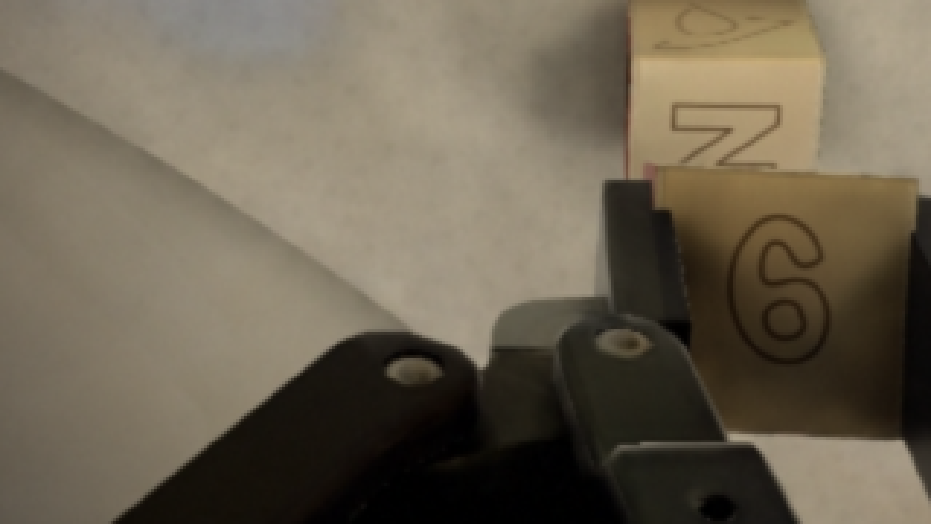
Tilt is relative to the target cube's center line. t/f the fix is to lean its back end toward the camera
false
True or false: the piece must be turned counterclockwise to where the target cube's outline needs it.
True
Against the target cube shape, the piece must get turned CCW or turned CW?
CCW
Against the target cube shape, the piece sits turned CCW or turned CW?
CW
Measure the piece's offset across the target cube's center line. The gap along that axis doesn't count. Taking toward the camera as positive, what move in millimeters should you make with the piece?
2.4 mm
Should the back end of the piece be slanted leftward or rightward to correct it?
It should be slanted leftward.
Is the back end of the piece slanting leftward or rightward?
It slants rightward.
